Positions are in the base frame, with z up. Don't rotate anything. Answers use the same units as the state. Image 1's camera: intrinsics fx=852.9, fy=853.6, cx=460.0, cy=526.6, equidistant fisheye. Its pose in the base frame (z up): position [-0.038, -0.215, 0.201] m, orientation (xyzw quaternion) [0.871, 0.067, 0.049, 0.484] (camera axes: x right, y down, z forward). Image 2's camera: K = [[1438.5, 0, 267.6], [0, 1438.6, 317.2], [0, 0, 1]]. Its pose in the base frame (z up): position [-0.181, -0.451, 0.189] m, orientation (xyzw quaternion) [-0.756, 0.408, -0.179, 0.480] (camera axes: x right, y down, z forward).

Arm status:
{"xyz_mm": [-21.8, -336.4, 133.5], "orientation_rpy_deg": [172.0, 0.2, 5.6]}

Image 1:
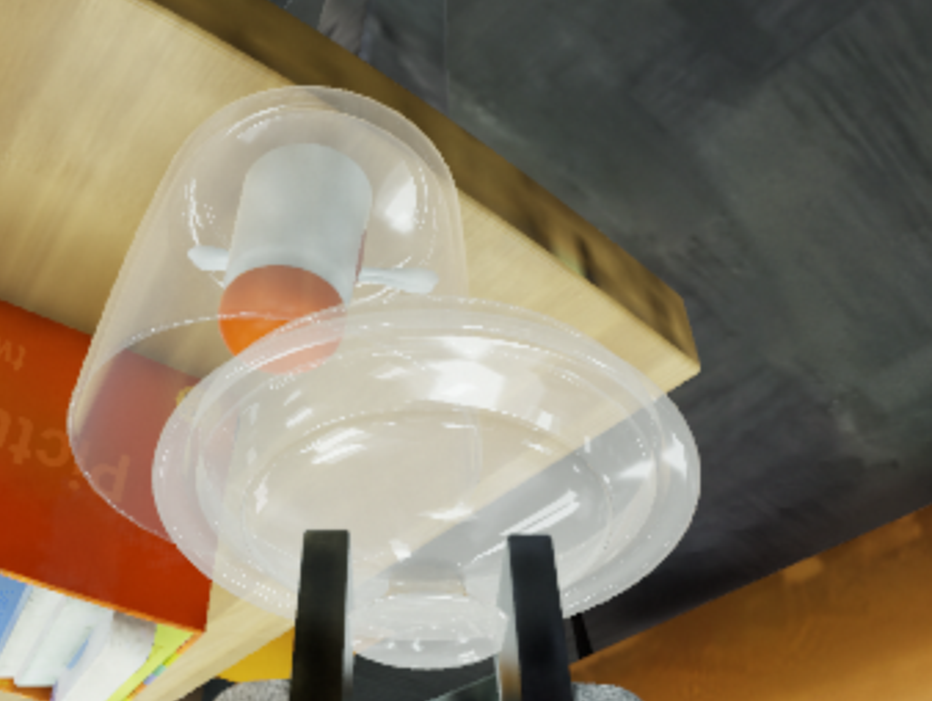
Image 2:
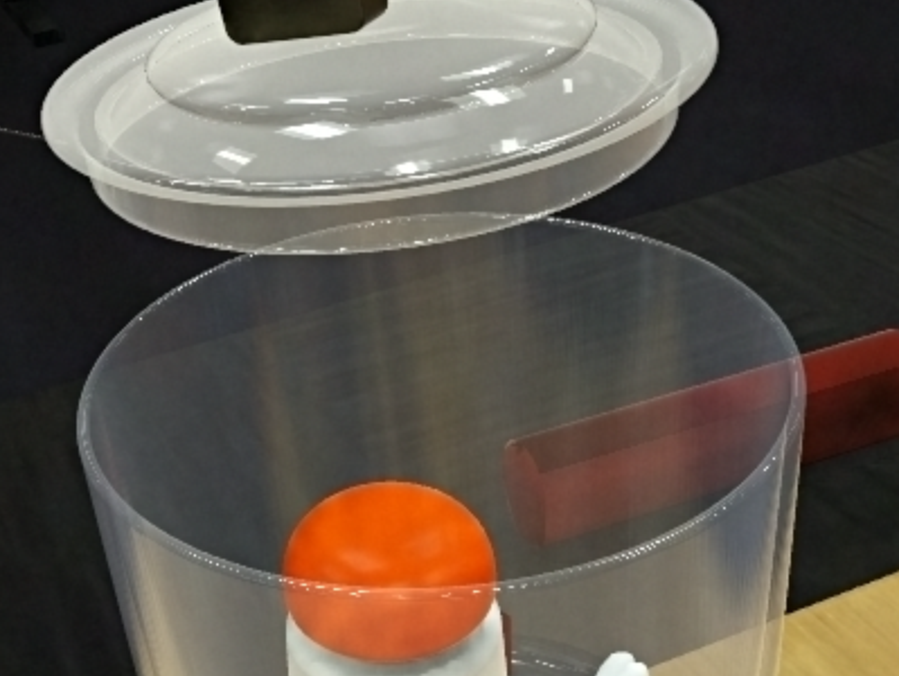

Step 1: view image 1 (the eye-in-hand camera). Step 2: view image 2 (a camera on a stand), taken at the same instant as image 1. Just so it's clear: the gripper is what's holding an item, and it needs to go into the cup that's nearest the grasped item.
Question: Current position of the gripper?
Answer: [-21.8, -336.4, 133.5]
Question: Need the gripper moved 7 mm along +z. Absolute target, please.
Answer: [-21.8, -336.4, 140.5]
